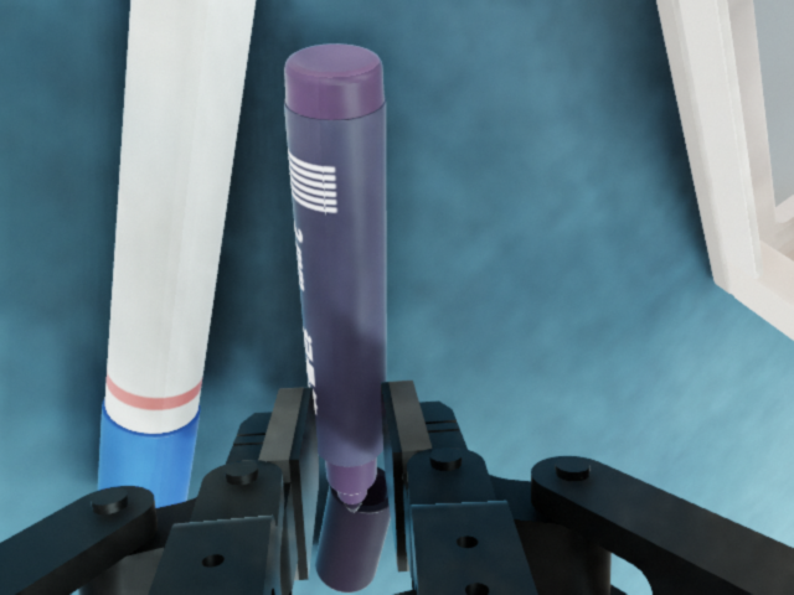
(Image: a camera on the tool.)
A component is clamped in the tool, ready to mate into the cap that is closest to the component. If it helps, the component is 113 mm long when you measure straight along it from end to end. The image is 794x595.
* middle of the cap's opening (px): (364, 486)
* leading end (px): (353, 510)
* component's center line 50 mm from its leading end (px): (346, 358)
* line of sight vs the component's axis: 37°
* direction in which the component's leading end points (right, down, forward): [-0.01, 0.80, 0.60]
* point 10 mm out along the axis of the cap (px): (370, 458)
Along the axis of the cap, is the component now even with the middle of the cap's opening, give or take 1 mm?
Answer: yes
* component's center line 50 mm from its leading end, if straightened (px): (389, 346)
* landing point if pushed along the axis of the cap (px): (352, 512)
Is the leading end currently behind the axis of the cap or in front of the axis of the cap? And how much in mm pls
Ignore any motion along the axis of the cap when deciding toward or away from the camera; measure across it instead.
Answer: in front, 9.5 mm
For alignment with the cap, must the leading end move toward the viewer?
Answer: no
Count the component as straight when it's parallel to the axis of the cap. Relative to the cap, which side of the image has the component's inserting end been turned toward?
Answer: Right
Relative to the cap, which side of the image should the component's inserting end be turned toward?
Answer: Left
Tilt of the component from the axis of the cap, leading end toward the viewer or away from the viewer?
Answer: away
